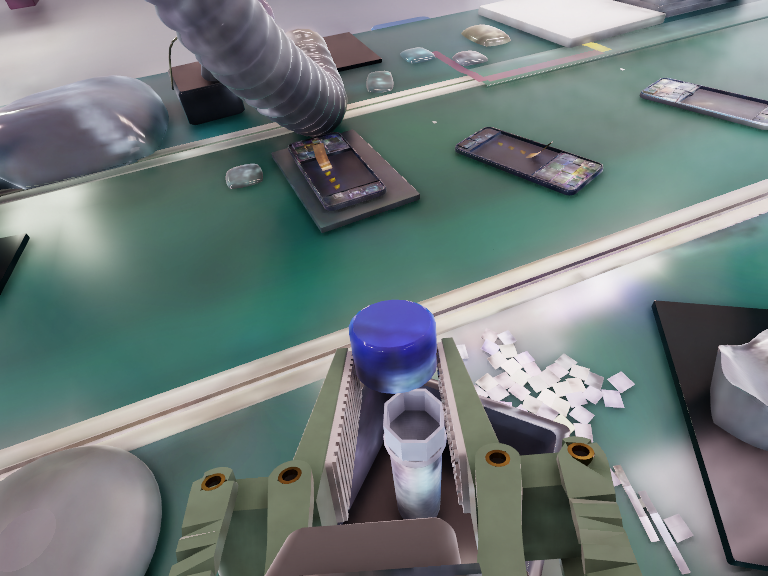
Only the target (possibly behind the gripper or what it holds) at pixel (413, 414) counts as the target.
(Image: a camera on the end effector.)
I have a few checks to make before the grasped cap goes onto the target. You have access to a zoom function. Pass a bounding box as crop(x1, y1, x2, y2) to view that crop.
crop(320, 280, 520, 480)
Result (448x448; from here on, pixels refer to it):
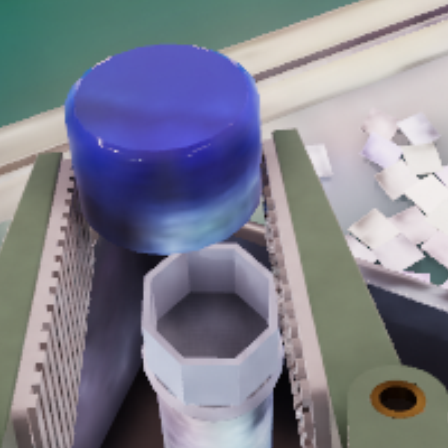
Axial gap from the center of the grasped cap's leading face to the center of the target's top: 29.4 mm
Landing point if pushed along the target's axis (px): (177, 270)
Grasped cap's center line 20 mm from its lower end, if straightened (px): (163, 117)
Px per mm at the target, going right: 5.0

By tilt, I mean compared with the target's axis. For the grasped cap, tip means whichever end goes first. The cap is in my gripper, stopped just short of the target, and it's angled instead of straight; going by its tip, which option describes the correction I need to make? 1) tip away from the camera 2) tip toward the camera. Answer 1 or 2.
1

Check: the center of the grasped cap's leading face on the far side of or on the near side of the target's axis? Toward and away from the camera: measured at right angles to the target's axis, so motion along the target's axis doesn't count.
Far side

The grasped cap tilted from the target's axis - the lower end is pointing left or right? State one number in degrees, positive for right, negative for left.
+0.8
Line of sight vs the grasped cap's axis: 47.7 deg
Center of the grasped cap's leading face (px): (170, 186)
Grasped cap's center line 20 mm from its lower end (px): (161, 101)
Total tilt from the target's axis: 11.9 deg
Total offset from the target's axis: 9.6 mm
